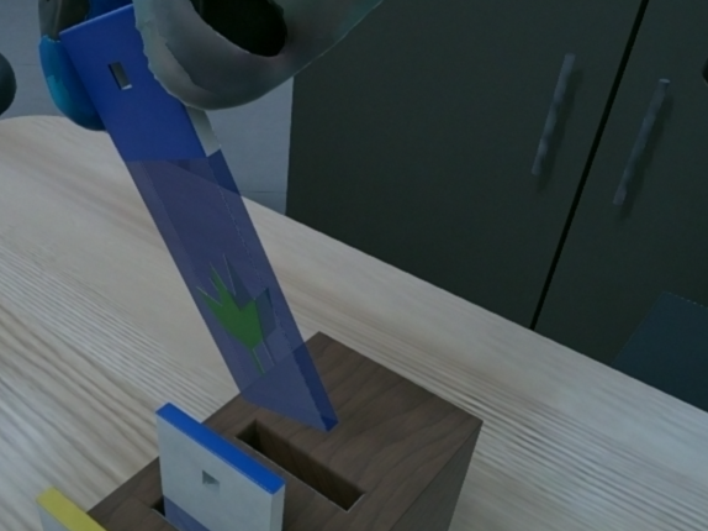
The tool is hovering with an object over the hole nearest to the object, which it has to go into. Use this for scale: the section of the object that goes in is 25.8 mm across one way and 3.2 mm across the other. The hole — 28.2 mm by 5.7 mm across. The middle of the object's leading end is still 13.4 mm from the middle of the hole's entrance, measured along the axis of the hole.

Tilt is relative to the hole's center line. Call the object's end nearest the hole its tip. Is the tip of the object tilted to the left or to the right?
The tip is tilted to the right.
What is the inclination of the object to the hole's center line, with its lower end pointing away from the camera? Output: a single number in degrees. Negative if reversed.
-8.0
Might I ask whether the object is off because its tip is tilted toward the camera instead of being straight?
Yes
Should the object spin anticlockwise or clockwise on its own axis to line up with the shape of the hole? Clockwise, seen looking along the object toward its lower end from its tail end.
Anticlockwise
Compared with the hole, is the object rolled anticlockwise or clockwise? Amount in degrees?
Clockwise, 6.4°
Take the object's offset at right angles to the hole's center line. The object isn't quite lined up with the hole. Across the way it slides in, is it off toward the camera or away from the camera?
away
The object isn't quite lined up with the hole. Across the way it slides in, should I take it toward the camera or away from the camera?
toward
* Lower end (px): (288, 411)
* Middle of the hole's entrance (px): (299, 463)
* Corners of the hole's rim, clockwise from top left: (236, 436), (256, 420), (366, 491), (347, 511)
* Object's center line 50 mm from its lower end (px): (178, 177)
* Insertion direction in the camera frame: [-0.05, 0.77, 0.64]
